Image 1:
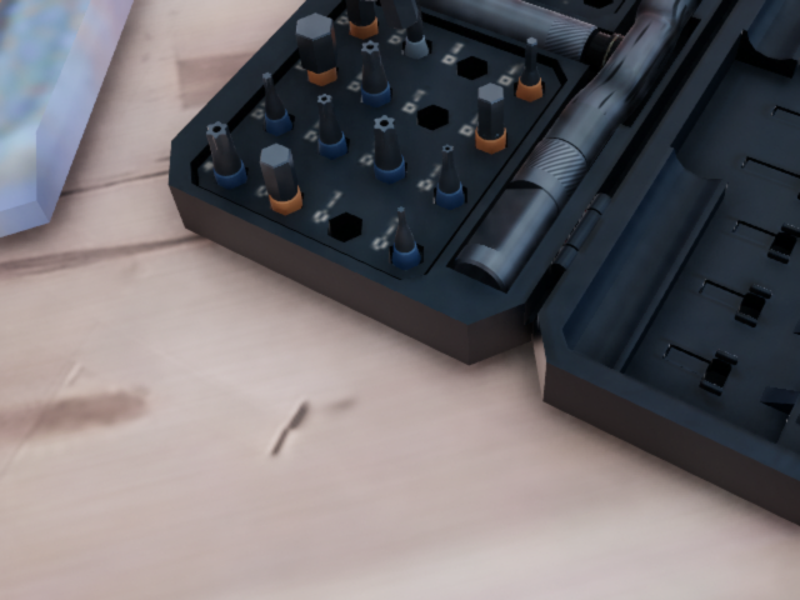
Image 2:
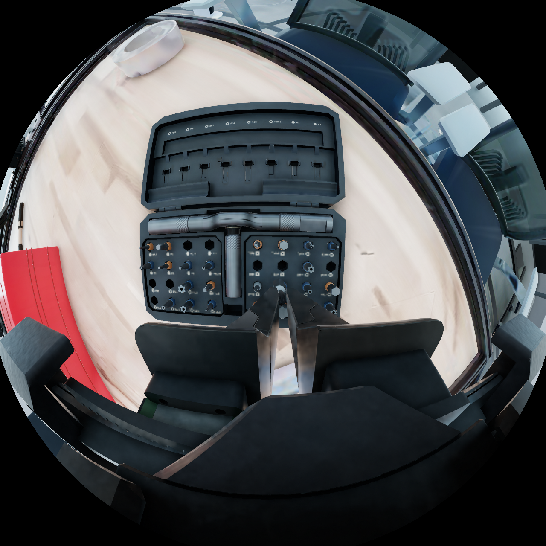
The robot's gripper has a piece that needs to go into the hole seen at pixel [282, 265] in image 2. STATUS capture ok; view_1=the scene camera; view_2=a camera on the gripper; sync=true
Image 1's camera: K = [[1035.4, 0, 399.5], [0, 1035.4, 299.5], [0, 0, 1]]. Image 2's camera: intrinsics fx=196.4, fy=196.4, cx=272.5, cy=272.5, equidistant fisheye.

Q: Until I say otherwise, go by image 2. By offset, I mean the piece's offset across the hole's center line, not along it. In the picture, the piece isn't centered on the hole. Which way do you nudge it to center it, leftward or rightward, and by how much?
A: Rightward, 3.5 mm

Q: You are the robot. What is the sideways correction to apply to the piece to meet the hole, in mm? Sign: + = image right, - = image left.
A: +3.5 mm

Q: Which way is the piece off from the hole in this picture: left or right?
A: left

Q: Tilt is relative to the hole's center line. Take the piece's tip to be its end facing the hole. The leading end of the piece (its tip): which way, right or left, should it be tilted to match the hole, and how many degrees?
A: Right, 2°

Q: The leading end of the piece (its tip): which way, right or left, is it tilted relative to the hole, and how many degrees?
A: Left, 2°

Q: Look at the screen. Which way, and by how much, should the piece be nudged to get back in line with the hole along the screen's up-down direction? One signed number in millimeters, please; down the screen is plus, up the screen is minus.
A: -7.9 mm

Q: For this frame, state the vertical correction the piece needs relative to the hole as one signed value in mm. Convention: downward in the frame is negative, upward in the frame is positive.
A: +7.9 mm

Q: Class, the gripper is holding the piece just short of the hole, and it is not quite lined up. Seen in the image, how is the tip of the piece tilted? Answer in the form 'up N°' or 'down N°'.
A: up 12°
